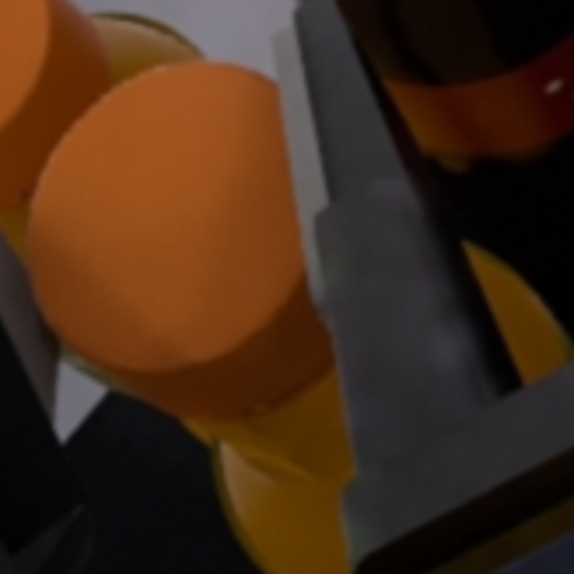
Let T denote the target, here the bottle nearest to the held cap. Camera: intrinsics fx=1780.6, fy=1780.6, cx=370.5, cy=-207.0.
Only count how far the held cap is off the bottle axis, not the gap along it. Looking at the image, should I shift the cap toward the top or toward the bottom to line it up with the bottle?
Shift it toward the bottom of the image.

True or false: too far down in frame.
False

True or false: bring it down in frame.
True

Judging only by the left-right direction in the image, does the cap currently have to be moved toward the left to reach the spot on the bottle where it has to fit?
No

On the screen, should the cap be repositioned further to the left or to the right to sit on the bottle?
It should be repositioned further to the right.

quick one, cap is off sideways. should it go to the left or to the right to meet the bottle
to the right
